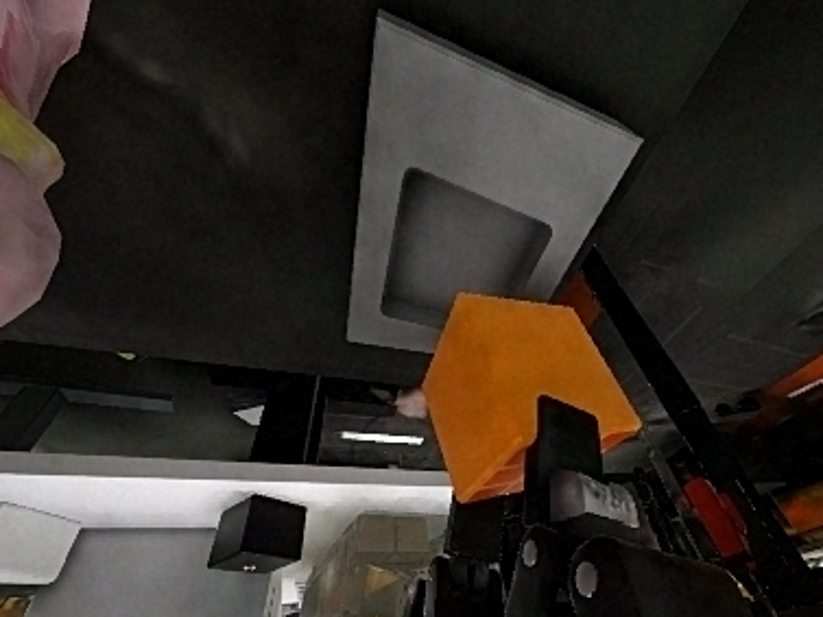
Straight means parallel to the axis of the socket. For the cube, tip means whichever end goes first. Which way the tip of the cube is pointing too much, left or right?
It points too much to the left.
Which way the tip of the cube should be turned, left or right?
It should be turned to the right.
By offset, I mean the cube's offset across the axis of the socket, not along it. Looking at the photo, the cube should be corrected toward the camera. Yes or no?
Yes
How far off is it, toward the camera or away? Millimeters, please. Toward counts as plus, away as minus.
-28.5 mm
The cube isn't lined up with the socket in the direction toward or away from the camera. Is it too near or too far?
Too far
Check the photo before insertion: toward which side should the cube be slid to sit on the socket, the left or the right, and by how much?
The left, 5.3 mm
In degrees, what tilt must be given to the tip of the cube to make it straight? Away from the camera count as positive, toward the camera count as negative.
+11°
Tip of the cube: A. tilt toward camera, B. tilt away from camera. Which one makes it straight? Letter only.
B
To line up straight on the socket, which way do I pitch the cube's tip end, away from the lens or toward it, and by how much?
Away from the lens, 11°
